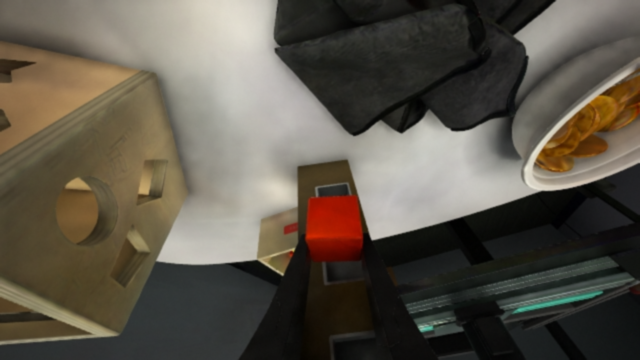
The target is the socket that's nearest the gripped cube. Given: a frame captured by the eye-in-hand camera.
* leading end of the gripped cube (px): (335, 240)

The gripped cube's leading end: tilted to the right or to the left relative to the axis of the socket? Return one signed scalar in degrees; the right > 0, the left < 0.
0
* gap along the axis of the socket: 30.7 mm

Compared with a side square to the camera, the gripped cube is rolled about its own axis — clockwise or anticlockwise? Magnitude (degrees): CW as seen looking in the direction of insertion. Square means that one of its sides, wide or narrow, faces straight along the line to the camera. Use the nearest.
4 degrees clockwise
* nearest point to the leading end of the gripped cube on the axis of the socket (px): (343, 239)
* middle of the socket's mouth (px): (344, 258)
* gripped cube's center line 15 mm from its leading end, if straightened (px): (334, 228)

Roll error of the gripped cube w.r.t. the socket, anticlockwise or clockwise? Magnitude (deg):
6 degrees clockwise

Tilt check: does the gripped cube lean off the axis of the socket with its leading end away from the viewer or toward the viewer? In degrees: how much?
0 degrees
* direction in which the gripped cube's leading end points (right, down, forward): [0.11, 0.70, 0.71]
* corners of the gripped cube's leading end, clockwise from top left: (314, 222), (356, 221), (361, 261), (312, 262)
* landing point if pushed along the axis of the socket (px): (338, 259)
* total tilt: 0 degrees
